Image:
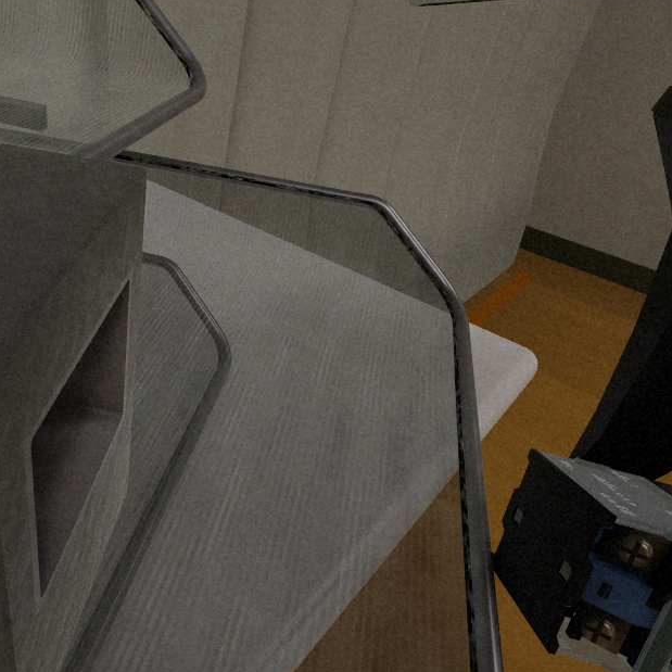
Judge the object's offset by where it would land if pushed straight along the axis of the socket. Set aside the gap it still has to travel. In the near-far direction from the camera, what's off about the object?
It's too far from the camera.
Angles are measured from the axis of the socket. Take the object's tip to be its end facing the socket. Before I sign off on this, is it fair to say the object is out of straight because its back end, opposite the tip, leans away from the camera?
Yes
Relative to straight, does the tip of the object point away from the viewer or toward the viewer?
toward
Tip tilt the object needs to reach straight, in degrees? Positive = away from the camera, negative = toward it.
+3°
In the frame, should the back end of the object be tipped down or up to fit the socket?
up
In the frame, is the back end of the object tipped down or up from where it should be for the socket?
down
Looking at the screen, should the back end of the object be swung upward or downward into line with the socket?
upward
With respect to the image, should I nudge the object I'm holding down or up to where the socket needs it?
up
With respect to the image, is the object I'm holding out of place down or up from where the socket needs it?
down
